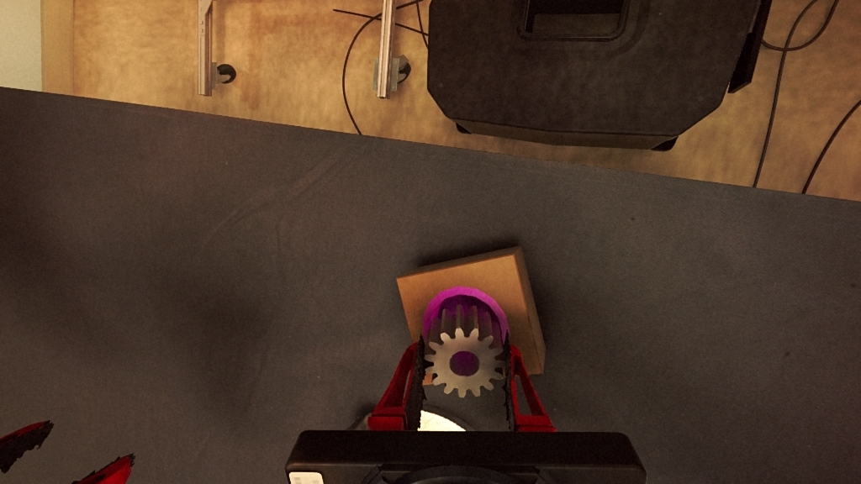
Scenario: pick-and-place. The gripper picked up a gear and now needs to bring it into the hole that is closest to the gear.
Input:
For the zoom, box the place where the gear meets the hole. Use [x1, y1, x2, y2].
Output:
[410, 260, 540, 390]
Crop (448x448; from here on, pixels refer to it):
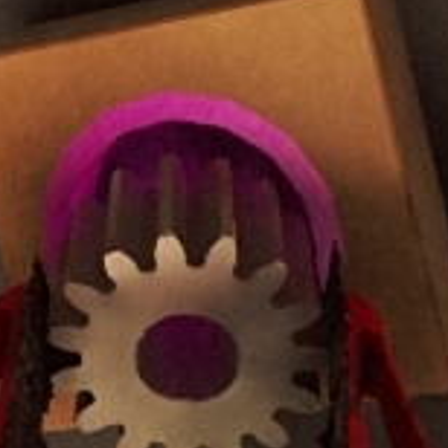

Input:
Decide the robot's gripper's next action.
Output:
Swing the gear's tail end 14.1 degrees to the left and 11.1 degrees toward the top of the picture, pivoting on its leading end. Shift the gear 2.3 mm to the left. Then push it straight in.
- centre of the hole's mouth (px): (187, 243)
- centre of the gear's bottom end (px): (186, 267)
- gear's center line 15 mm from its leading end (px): (186, 319)
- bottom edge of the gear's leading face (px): (185, 375)
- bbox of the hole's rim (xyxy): [69, 120, 315, 364]
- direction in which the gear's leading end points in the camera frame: [0.08, -0.30, 0.95]
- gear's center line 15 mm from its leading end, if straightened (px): (162, 300)
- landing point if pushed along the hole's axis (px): (200, 247)
